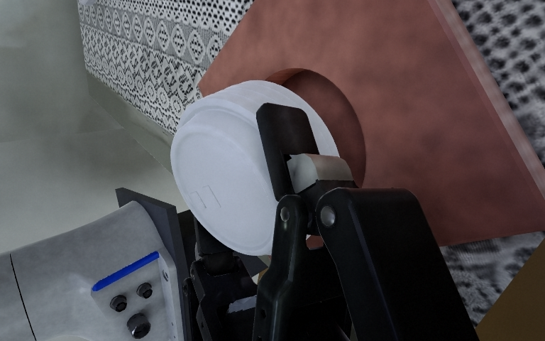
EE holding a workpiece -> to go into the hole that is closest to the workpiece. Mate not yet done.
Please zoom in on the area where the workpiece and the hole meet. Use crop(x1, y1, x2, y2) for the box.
crop(150, 0, 490, 340)
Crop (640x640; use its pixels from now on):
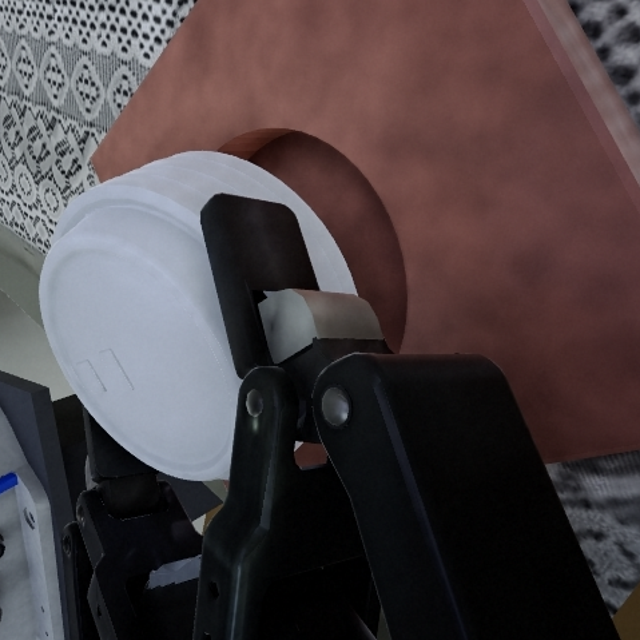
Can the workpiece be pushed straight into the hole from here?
Not yet. Tilt the workpiece's back end 16° toward the top of the picture and 3° to the far side, pivoting on its leading end. Shift the workpiece 6.7 mm to the near side. Then guide it straight in.
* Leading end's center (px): (228, 298)
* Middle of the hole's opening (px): (269, 285)
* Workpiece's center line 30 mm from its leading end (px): (156, 351)
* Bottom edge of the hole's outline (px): (307, 429)
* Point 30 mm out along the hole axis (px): (189, 307)
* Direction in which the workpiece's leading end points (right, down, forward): [0.58, -0.46, 0.67]
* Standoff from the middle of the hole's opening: 10.5 mm
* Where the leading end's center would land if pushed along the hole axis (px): (254, 291)
